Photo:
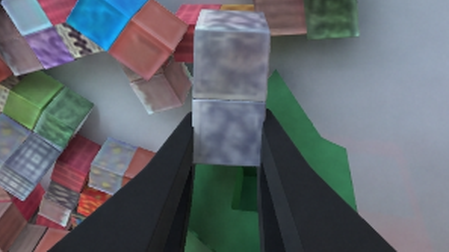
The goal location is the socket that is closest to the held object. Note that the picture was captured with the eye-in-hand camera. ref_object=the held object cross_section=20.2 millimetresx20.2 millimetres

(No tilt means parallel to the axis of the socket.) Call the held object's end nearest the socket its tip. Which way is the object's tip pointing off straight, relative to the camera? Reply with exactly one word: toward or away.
toward
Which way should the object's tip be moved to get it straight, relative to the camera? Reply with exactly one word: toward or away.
away
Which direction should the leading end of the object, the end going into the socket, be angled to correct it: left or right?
right
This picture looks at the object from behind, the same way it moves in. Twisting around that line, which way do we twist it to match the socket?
Clockwise.
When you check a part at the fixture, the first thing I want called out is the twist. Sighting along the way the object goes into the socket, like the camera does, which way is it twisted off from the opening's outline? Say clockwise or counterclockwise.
counterclockwise
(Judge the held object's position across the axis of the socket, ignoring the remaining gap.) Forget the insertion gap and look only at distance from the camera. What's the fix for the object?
Move it away from the camera.
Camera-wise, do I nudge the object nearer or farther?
farther
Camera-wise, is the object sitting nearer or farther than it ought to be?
nearer
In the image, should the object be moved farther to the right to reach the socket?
Yes
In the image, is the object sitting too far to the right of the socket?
No
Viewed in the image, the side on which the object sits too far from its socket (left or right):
Left
